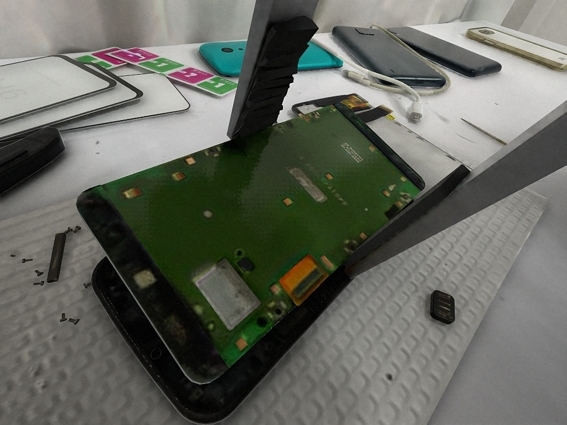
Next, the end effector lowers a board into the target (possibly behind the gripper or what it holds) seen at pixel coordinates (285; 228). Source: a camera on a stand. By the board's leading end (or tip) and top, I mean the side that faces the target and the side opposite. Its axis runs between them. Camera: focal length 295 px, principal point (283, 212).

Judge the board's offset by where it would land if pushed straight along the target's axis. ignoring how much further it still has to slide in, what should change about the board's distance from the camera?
make it closer
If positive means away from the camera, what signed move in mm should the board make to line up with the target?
-2 mm
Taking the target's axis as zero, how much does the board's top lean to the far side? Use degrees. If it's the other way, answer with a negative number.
-8
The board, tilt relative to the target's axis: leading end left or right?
Left
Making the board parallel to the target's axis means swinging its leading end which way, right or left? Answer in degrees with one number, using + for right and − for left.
+14
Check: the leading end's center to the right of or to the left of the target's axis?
Right
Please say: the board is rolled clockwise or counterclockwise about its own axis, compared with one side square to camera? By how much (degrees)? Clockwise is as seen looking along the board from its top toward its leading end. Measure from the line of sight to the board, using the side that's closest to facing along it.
Clockwise, 20°
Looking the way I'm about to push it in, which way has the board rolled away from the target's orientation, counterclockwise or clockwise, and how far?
Clockwise, 2°.
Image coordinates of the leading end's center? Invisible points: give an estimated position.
(295, 193)
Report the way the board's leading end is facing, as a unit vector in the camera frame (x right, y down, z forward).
[-0.34, 0.53, 0.78]
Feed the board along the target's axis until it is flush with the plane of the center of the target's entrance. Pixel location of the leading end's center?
(289, 225)
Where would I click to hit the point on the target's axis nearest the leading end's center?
(291, 197)
